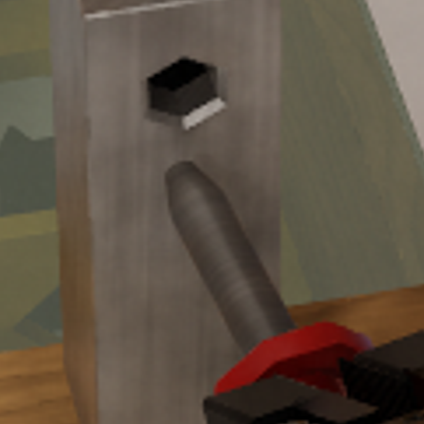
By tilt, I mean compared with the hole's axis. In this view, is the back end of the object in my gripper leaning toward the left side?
No
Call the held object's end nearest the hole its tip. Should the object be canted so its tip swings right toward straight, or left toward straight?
Right
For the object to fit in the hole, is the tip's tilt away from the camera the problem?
No
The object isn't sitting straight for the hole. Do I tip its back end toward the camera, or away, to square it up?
Toward
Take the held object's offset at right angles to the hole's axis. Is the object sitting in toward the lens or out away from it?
out
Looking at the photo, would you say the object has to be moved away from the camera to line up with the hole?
No
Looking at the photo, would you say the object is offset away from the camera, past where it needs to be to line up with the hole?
Yes
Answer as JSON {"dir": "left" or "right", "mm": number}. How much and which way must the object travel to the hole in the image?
{"dir": "right", "mm": 2.9}
